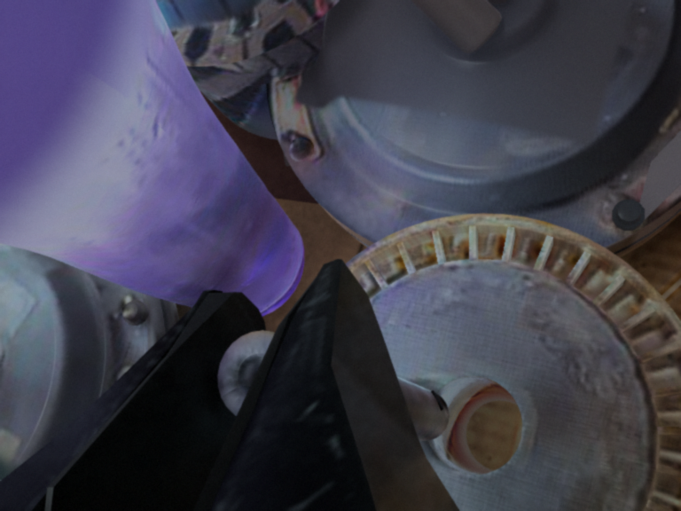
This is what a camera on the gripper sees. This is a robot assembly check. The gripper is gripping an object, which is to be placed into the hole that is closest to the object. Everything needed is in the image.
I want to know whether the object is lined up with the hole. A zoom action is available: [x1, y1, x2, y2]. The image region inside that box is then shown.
[210, 161, 560, 511]
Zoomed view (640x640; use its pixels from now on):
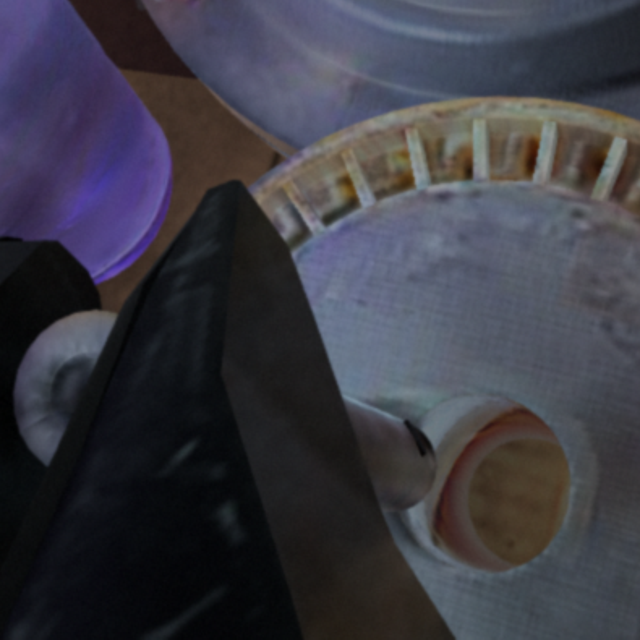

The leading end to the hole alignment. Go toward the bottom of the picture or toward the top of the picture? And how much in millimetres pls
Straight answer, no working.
2.3 mm down

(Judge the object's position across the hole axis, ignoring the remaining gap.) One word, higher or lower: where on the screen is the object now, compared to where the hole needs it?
higher

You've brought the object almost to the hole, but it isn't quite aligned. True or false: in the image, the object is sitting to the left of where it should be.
True

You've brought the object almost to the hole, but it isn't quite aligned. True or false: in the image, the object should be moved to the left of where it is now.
False

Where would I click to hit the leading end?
[391, 465]

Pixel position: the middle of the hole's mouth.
[480, 481]

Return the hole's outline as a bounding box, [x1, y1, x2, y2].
[393, 393, 570, 573]

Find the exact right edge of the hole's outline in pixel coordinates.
[571, 480]

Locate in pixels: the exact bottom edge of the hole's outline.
[484, 574]

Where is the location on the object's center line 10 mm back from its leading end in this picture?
[379, 461]

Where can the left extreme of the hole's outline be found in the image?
[393, 483]

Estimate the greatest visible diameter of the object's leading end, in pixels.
94

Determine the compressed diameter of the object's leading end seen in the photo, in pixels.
90

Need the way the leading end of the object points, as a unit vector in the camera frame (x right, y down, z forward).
[0.29, 0.25, 0.92]

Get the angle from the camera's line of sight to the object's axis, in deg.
10.9

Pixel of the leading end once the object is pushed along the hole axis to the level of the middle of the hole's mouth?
[402, 468]
